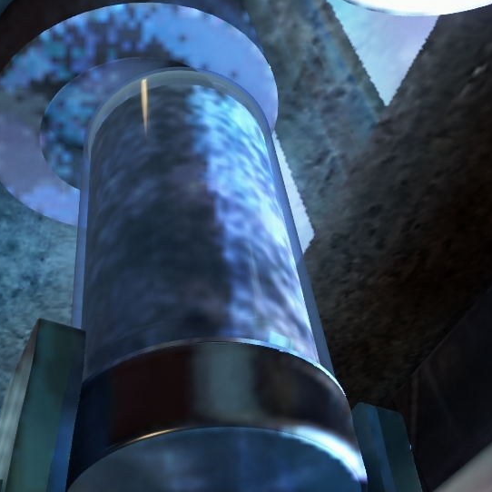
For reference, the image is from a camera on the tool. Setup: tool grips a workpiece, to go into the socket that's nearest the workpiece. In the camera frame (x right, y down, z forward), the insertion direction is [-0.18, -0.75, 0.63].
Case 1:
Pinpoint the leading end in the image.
(177, 144)

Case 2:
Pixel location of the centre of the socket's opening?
(134, 134)

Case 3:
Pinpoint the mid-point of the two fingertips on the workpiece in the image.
(204, 386)

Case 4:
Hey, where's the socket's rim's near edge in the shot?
(114, 60)

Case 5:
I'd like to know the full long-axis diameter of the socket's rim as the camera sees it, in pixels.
188 px

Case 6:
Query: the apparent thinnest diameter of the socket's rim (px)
139 px

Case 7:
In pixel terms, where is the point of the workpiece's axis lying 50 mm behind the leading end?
(191, 300)

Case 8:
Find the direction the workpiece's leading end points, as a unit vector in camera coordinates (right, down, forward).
[-0.05, -0.65, 0.75]

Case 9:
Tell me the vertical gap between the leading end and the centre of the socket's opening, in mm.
7.8 mm

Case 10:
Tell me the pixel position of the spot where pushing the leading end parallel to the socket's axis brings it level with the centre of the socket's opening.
(171, 122)

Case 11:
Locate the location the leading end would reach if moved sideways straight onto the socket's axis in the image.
(139, 156)

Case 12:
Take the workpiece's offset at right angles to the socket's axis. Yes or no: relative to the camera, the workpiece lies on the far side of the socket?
No

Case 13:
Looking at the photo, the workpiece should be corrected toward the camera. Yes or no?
No

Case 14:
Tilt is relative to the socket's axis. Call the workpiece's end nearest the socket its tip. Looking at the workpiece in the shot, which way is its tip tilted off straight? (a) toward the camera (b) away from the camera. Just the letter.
b

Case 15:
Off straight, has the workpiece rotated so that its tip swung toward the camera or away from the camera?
Away from the camera

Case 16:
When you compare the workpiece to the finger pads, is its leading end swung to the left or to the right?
Left

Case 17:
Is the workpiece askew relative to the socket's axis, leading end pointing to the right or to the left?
Right

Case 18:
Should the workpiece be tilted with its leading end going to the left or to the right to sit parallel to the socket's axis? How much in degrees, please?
Left, 6°

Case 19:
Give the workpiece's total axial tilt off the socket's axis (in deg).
12°
